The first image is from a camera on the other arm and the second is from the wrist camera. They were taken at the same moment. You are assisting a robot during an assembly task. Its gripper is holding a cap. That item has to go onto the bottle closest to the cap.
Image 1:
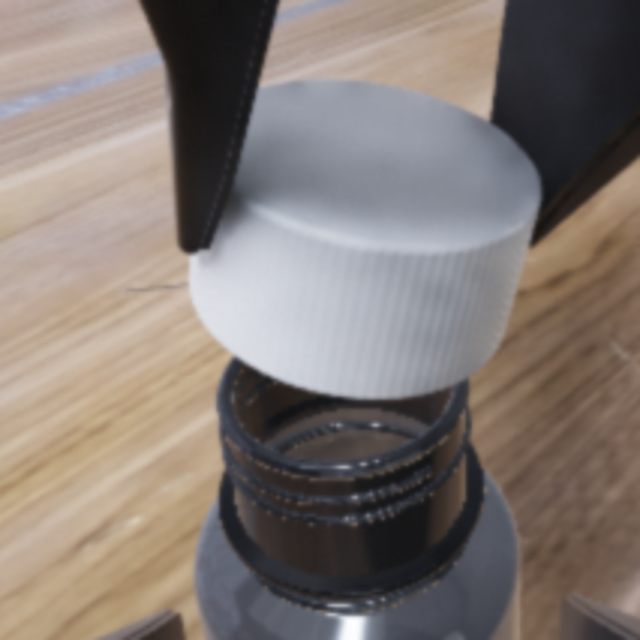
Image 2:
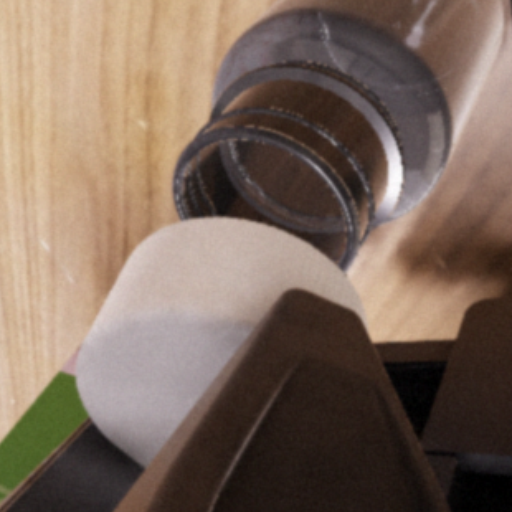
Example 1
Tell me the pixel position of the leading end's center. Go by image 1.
[349, 285]

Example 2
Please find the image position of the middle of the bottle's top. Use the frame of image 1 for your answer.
[342, 376]

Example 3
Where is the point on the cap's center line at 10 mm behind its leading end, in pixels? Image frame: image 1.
[362, 214]

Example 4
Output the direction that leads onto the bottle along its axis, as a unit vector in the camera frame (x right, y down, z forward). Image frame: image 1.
[0.06, 0.92, 0.39]

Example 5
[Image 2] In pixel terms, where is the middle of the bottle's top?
[258, 218]

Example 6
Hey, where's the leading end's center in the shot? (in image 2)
[238, 318]

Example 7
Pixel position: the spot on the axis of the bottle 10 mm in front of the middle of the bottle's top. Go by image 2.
[231, 256]

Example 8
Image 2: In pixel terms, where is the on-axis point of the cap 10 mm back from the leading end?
[222, 368]

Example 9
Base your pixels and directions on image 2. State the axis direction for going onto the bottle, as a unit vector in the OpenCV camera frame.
[0.50, -0.59, 0.63]

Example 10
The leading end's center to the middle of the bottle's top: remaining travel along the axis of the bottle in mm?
17.8 mm

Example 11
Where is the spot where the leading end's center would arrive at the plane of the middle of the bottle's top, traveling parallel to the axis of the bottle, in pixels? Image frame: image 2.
[285, 245]

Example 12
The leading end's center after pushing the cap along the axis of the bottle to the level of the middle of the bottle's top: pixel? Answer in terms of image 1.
[358, 406]

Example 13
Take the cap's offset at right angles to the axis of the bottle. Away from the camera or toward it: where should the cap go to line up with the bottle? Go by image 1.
Away from it

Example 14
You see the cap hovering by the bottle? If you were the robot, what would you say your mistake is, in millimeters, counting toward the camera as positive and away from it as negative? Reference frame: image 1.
+6.1 mm

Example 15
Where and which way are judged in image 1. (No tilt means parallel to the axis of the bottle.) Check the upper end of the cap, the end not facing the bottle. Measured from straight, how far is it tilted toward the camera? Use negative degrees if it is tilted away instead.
4°

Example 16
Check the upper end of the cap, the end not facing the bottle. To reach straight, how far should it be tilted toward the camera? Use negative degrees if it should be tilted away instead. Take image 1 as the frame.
-4°

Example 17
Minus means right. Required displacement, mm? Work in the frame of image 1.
1.8 mm

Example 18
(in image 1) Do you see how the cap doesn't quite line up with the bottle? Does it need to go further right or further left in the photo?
It needs to go further left.

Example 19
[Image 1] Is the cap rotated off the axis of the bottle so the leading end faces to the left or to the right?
left

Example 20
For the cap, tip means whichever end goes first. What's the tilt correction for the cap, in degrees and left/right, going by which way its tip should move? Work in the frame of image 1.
12° right

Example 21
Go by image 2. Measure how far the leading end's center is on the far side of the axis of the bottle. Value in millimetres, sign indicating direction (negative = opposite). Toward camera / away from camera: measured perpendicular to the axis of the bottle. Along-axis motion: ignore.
1.8

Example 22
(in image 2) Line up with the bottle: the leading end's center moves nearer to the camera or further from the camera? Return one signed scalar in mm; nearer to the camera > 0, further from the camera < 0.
1.8
